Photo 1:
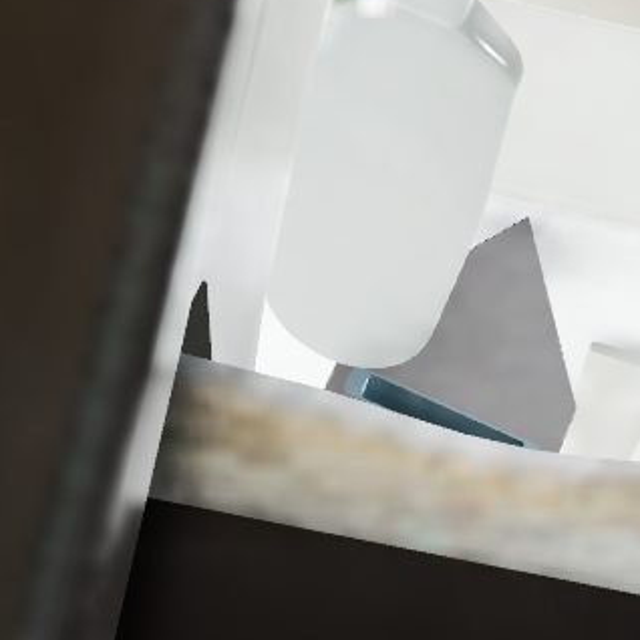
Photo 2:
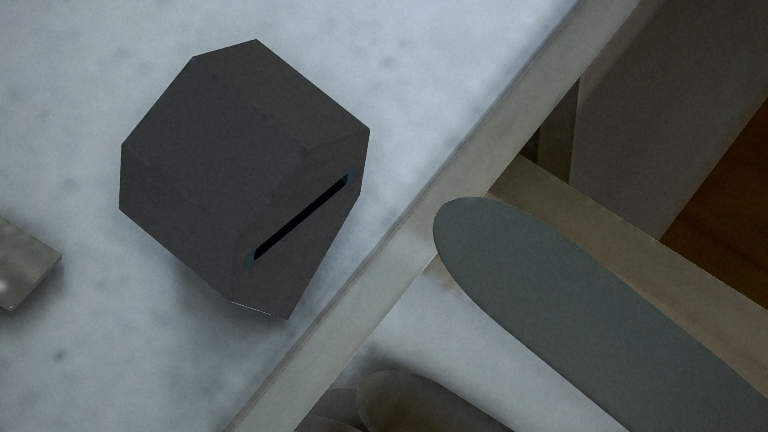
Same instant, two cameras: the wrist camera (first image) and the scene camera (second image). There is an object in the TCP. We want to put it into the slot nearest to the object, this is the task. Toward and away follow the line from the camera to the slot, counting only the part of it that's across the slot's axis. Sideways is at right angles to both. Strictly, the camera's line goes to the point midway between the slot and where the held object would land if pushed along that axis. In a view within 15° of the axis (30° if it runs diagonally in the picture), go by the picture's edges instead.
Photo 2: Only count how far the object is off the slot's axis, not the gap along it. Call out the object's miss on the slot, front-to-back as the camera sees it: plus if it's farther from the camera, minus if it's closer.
+5.5 mm
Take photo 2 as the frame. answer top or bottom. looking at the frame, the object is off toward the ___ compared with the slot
top
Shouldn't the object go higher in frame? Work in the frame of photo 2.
No
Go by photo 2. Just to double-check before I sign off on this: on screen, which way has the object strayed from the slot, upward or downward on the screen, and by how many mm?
Upward, 18.0 mm
